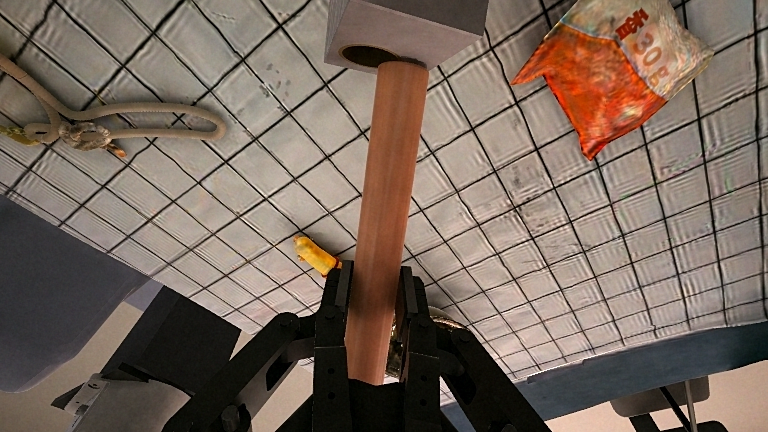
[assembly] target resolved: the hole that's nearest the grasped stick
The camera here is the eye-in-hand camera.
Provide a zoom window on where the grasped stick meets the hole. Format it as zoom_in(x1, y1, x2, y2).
zoom_in(260, 0, 530, 270)
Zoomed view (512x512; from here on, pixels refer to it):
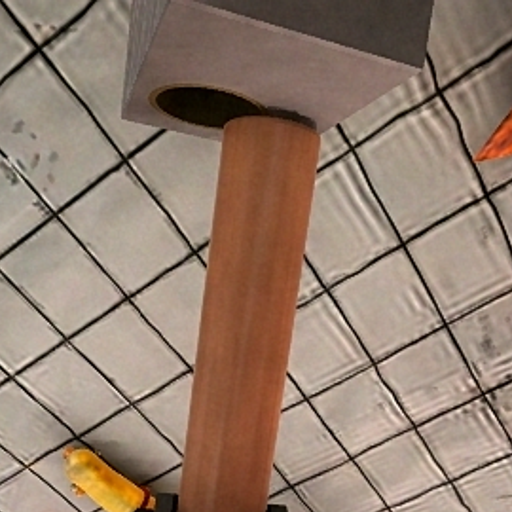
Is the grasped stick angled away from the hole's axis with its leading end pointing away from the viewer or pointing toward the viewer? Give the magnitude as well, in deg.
Toward, 3 degrees
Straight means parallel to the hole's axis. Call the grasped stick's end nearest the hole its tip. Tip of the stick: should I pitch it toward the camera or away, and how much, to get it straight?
Away, 3°
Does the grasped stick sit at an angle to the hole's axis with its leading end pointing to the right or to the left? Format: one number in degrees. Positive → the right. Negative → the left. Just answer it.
0
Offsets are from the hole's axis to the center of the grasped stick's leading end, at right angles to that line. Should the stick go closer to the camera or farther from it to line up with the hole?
Closer
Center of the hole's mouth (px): (209,109)
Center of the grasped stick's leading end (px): (272,130)
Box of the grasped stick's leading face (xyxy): [224, 114, 321, 144]
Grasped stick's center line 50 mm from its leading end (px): (247,318)
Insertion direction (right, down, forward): [0.13, -0.98, -0.12]
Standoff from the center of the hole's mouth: 1.5 mm
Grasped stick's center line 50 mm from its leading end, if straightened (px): (248,318)
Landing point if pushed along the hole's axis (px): (273,124)
